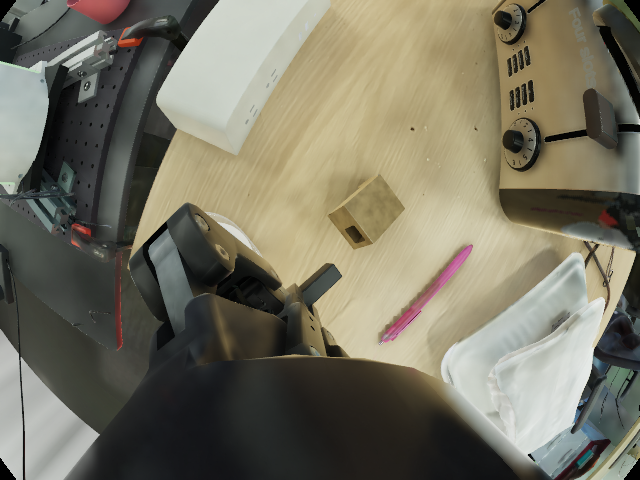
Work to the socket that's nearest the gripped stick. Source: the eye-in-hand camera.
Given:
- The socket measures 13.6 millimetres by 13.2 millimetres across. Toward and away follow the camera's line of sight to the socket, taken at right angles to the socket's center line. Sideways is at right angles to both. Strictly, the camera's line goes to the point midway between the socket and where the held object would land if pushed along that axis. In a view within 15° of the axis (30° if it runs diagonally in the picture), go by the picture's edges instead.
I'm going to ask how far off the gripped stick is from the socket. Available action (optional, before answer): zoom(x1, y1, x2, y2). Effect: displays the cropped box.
zoom(270, 200, 390, 320)
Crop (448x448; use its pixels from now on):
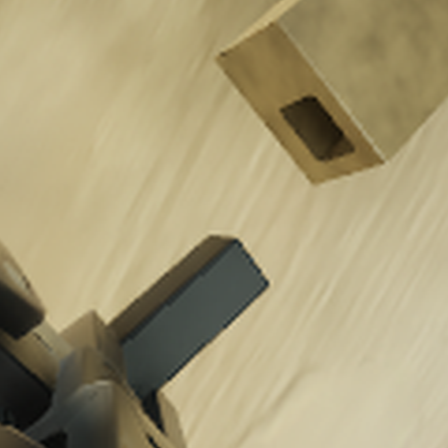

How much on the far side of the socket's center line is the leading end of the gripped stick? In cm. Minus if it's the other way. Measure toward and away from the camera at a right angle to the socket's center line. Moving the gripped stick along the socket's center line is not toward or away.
0.0

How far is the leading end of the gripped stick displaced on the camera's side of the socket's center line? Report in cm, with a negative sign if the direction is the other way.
0.0

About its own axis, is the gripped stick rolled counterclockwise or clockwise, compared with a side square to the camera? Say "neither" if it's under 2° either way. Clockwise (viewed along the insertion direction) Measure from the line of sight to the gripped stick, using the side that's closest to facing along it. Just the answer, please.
clockwise

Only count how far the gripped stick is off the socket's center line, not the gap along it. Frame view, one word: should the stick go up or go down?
up

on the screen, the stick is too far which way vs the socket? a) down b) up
a

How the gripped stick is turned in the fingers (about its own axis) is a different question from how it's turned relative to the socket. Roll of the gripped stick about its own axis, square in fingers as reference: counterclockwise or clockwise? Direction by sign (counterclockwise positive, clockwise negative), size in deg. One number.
-7.1

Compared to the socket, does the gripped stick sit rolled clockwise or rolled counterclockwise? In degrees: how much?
clockwise, 7.5°

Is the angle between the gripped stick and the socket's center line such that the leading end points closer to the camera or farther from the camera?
closer

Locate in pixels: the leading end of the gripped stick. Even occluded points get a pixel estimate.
(241, 258)

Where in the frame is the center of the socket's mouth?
(316, 129)

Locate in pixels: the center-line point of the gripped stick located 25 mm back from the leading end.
(136, 354)

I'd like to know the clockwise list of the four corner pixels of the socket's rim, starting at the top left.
(277, 109), (313, 93), (357, 151), (319, 164)

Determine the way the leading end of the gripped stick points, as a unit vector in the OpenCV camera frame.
[0.71, -0.60, 0.35]

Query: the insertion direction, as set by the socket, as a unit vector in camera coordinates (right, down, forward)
[0.66, -0.60, 0.44]

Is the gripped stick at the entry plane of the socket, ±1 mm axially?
no

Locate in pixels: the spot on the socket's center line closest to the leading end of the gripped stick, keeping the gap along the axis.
(213, 231)

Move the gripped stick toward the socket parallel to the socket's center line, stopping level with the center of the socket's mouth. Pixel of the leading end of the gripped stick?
(342, 155)
